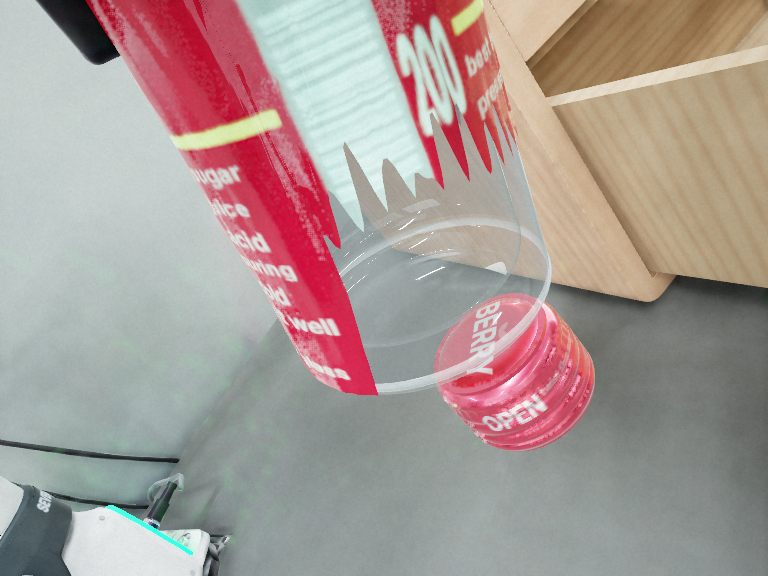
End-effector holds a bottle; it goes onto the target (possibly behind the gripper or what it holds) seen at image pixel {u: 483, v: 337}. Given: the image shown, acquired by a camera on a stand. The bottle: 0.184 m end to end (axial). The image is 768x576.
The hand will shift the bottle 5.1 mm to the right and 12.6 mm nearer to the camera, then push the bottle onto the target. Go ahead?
No. Tilt the bottle's tail end 15° to the left and 8° further from the camera, pivoting on its bottom. Then make that move, and push it straight on.

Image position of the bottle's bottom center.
(424, 308)

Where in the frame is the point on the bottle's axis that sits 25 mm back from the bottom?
(382, 206)

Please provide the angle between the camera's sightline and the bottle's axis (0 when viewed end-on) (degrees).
55

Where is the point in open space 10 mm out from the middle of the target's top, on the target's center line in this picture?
(454, 303)

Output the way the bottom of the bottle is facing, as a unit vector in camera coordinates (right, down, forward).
[0.36, 0.77, 0.52]

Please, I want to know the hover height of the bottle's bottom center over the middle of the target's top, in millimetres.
6.5

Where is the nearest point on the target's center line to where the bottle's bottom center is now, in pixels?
(465, 315)

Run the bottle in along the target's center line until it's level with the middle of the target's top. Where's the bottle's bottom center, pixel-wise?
(442, 328)

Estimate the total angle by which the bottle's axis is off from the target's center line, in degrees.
17
